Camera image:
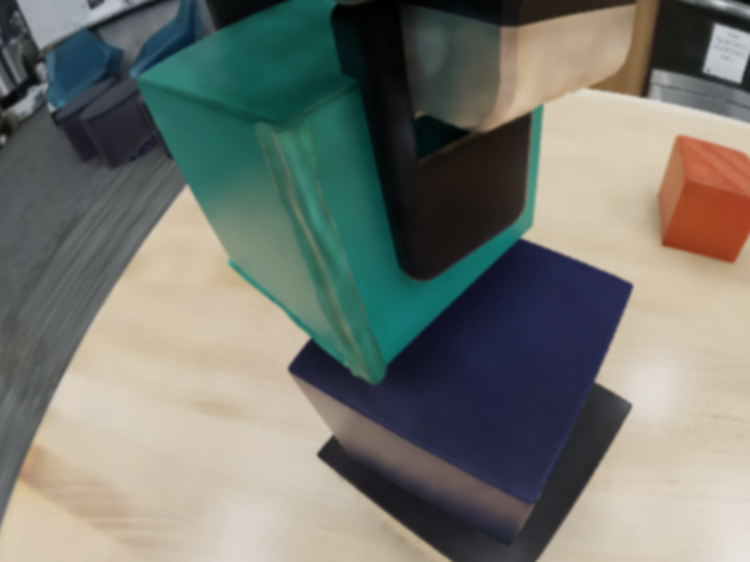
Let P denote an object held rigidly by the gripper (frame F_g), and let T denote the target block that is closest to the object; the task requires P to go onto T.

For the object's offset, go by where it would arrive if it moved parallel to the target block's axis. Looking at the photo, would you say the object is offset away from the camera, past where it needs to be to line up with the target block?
Yes
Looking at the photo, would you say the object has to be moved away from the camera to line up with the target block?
No
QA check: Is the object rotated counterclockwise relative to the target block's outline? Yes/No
No
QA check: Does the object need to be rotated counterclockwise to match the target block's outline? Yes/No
Yes
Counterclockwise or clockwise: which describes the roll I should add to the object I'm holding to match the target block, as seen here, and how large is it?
Counterclockwise, 10°.
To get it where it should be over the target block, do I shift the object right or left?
right
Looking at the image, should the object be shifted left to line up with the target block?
No
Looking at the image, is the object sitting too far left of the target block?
Yes
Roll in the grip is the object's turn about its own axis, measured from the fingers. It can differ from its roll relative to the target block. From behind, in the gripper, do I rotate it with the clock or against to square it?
with
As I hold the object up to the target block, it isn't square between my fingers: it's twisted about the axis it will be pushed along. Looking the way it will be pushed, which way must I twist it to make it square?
Clockwise
